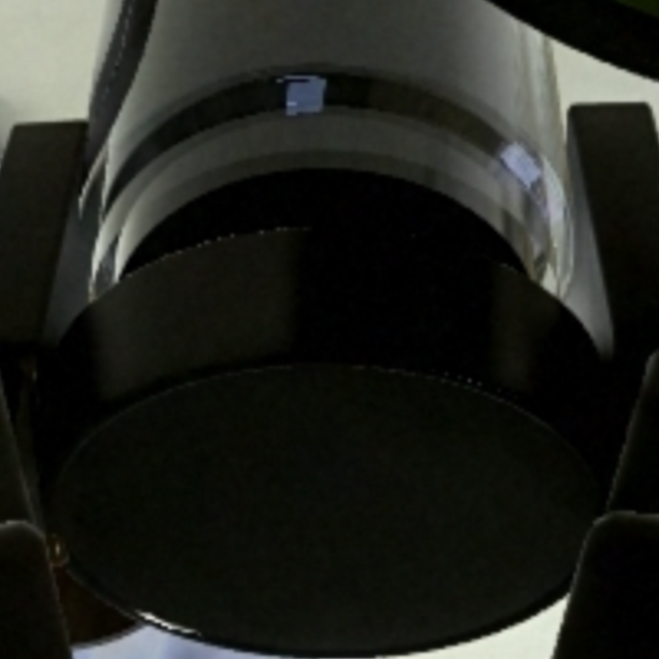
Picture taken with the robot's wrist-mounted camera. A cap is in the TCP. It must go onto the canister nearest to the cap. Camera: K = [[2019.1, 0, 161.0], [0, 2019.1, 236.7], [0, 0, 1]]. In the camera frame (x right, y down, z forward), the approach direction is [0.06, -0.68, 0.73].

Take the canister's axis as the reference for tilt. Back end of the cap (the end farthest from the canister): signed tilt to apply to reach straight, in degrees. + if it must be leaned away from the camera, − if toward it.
-8°
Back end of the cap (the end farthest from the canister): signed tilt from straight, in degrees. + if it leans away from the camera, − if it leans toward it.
8°
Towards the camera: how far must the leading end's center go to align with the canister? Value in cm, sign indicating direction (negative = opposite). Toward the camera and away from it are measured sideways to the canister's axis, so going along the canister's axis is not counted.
0.05
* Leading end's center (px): (324, 401)
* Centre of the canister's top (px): (322, 284)
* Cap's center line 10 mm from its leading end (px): (324, 506)
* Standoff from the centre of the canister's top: 1.31 cm
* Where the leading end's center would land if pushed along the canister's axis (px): (325, 288)
